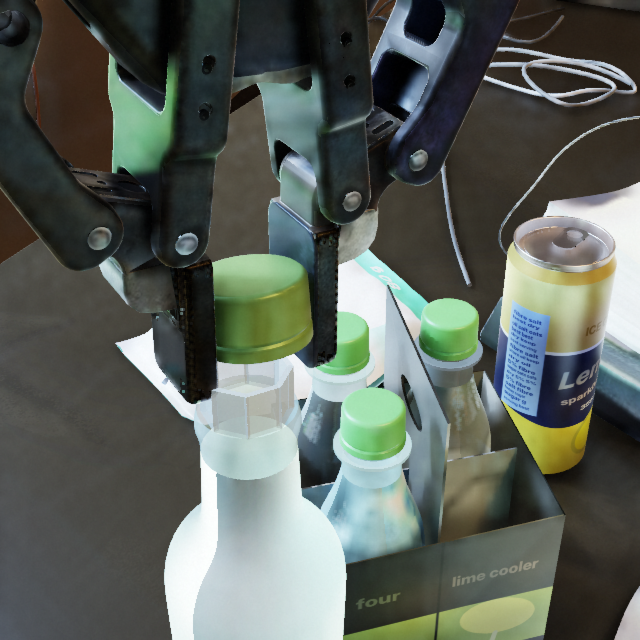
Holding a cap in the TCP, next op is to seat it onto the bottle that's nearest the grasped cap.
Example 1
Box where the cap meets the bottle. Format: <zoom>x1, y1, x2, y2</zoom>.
<zoom>140, 250, 370, 480</zoom>
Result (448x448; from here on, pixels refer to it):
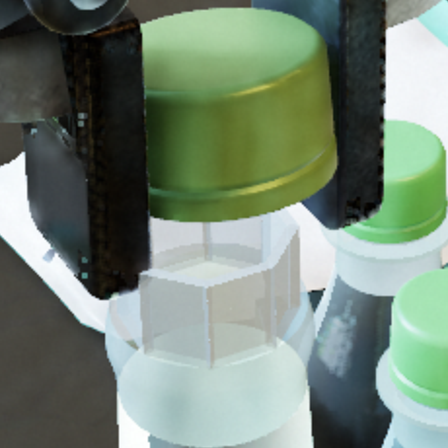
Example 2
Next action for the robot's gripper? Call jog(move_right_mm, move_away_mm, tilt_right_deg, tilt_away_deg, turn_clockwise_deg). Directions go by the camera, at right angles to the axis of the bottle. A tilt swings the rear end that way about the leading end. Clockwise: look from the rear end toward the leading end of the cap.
jog(-2.5, -4.0, 4, -10, 0)
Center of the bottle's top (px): [205, 229]
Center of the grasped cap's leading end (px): [223, 171]
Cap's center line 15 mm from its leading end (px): [210, 55]
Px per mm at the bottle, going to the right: 8.4
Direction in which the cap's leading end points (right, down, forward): [0.08, 0.91, 0.41]
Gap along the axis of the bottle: 5.5 mm
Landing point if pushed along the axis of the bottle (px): [225, 208]
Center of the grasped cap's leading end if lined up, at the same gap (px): [203, 191]
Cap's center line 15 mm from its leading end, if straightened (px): [219, 65]
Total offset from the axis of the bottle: 4.7 mm
